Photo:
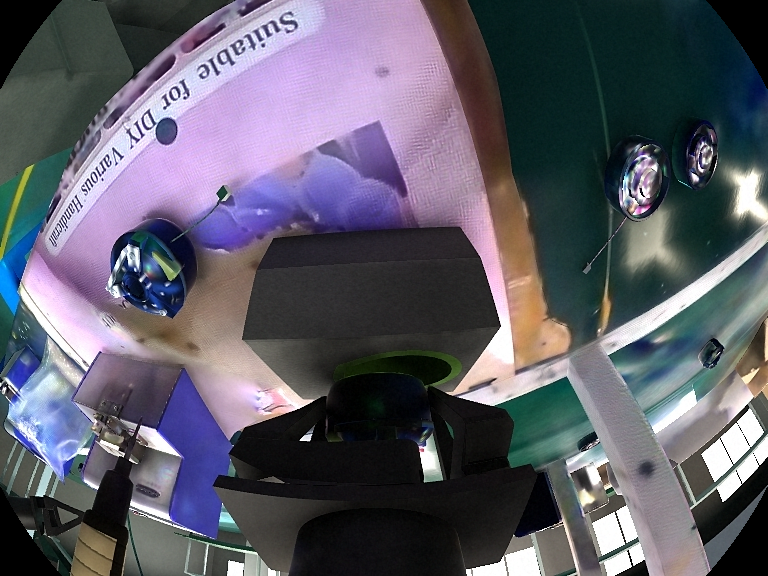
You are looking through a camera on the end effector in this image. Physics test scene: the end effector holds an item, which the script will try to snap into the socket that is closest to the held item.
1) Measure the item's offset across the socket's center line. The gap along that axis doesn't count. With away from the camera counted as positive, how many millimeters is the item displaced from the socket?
7 mm

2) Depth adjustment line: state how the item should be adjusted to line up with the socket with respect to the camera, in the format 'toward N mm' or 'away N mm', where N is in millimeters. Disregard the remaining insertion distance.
toward 7 mm

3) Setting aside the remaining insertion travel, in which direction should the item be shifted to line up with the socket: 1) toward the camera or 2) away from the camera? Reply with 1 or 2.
1

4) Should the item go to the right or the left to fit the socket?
It should go to the right.

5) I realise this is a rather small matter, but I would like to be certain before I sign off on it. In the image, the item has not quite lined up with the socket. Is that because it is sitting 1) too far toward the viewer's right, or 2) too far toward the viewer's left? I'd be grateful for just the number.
2
